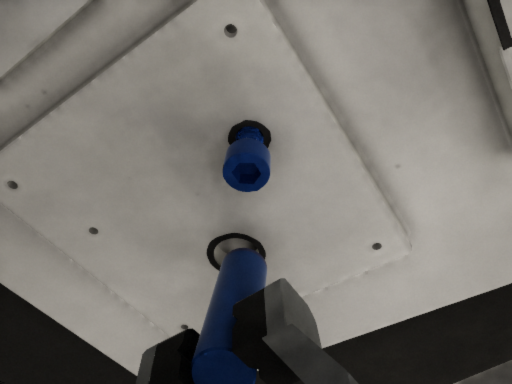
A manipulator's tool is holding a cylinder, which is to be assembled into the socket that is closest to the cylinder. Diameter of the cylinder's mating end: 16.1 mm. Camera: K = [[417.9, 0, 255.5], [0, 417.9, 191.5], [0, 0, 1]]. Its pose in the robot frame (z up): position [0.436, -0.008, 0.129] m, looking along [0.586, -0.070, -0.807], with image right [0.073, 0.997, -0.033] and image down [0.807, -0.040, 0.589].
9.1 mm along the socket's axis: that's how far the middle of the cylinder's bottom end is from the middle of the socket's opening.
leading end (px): (244, 267)
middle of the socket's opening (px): (236, 255)
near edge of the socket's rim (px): (237, 238)
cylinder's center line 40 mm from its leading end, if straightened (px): (236, 375)
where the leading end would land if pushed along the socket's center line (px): (245, 249)
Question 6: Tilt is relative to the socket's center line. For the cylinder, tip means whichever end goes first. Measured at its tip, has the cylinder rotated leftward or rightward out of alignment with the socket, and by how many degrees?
Rightward, 4°
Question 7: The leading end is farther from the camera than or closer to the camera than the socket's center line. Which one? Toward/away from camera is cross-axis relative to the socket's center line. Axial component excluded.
closer
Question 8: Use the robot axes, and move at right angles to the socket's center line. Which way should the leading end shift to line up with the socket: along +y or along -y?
-y
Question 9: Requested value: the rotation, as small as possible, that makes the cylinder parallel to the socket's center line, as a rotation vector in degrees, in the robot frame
[-2, 16, 0]
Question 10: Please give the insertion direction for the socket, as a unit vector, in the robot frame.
[0.00, 0.00, -1.00]
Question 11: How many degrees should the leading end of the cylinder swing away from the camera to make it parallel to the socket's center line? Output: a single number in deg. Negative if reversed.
-16
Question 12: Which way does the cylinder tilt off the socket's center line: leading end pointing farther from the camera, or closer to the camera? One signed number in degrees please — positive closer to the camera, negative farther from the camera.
-16
